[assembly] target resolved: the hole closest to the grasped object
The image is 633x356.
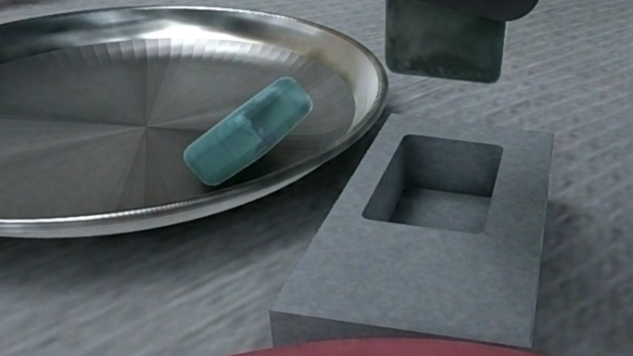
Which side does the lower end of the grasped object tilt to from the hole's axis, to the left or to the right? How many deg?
Left, 1 deg

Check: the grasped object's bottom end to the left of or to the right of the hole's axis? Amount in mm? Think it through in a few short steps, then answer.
Lower end at (452,52), hole at (439,178)
Gap along the axis ≈ 33.7 mm
Pushed straight in, it lands at (444,210)
Its miss has a component of 6.9 px to the right
Scale that way ≈ 4.82 px/mm
Offset = 6.9 / 4.82 = 1.4 mm
So: Right, 1.4 mm

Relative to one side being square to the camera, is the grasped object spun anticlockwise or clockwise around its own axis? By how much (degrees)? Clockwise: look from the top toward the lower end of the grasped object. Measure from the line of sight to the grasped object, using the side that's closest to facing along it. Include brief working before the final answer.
Across its lower end, its midline runs from (400,46) to (503,57)
Square to the camera, that would run from (399,48) to (503,56)
So it's rolled about 5° clockwise
So: Clockwise, 5 deg

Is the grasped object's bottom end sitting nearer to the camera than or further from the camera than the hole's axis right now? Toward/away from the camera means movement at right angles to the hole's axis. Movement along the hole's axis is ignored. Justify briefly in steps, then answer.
Lower end at (452,52), hole at (439,178)
Gap along the axis ≈ 33.7 mm
Pushed straight in, it lands at (444,210)
Its miss has a component of 32.4 px nearer to the camera
Scale that way ≈ 2.6 px/mm
Offset = 32.4 / 2.6 = 12.5 mm
So: Nearer

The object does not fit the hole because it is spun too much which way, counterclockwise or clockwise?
counterclockwise

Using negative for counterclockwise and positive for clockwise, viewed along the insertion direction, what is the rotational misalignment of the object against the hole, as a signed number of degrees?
-4°
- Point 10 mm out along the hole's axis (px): (440,137)
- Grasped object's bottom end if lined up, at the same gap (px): (445,28)
